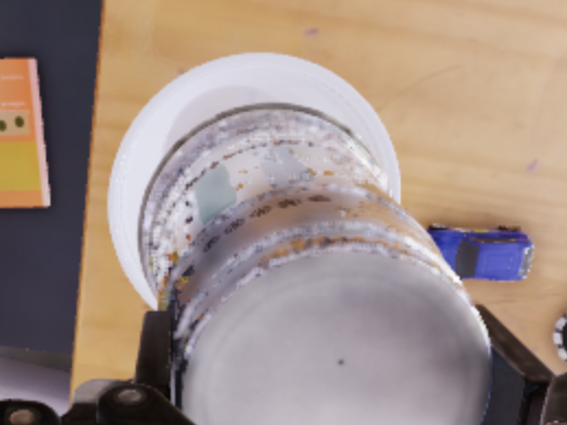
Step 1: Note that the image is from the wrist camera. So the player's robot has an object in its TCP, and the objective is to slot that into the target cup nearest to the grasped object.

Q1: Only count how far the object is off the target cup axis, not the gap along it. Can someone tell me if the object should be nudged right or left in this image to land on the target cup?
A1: It should be nudged left.
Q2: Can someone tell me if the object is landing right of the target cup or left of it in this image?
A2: It's landing right of it.
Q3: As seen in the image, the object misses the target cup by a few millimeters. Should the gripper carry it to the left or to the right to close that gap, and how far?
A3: To the left, 2.7 mm
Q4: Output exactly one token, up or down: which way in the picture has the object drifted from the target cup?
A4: down
